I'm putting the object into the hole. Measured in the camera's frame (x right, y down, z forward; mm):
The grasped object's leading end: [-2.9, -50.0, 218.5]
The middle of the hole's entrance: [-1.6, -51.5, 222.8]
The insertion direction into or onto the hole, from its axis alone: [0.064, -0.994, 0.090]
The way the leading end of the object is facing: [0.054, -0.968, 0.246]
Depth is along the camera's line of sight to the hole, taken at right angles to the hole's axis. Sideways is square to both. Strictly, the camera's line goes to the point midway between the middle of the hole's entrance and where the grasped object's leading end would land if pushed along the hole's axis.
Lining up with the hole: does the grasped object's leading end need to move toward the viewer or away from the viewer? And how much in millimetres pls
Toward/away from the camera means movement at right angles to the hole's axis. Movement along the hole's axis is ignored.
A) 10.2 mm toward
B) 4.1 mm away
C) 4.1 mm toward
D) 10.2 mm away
B

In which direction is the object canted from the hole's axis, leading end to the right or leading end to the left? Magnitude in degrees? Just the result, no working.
0 degrees

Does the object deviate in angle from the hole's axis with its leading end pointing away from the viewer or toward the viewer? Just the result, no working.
away

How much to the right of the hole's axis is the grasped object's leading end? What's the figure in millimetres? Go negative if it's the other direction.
-1.3
